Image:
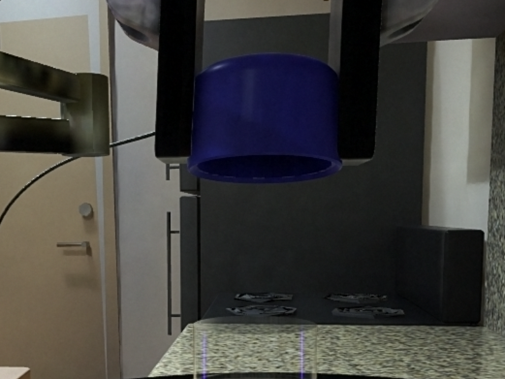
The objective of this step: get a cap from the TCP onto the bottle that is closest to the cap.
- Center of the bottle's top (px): (254, 324)
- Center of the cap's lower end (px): (263, 170)
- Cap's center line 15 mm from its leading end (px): (264, 97)
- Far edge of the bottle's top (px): (254, 315)
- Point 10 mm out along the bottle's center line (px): (254, 276)
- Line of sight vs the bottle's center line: 81°
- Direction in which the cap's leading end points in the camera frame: [-0.02, 1.00, -0.01]
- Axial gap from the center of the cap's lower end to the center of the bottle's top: 31.5 mm
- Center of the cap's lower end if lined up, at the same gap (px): (254, 170)
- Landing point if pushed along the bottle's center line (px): (262, 322)

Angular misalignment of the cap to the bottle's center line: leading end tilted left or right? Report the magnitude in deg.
1° left

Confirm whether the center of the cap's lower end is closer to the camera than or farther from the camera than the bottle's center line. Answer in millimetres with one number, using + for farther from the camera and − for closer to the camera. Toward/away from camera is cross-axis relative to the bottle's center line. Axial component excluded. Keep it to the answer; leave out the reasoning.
2.0

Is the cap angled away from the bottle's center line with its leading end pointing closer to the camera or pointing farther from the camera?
Closer

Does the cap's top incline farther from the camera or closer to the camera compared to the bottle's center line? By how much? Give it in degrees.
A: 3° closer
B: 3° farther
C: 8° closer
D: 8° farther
D
